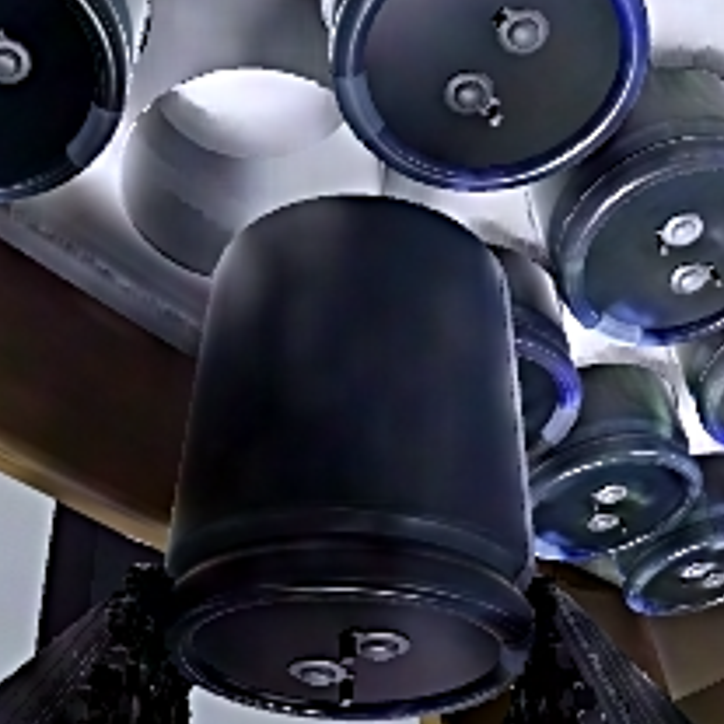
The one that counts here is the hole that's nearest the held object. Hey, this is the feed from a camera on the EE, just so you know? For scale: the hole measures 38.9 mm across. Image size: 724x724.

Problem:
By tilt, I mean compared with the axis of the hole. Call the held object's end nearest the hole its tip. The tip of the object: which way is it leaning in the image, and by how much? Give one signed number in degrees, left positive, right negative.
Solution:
-5°
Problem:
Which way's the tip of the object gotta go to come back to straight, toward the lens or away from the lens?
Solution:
Away
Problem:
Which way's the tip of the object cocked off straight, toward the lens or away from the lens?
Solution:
Toward
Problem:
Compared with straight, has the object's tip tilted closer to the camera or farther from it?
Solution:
Closer to the camera.
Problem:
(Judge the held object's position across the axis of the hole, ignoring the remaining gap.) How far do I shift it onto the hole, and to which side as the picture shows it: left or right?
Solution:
15 mm to the left
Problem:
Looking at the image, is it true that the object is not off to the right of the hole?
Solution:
No
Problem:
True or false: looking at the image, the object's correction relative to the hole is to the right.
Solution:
False
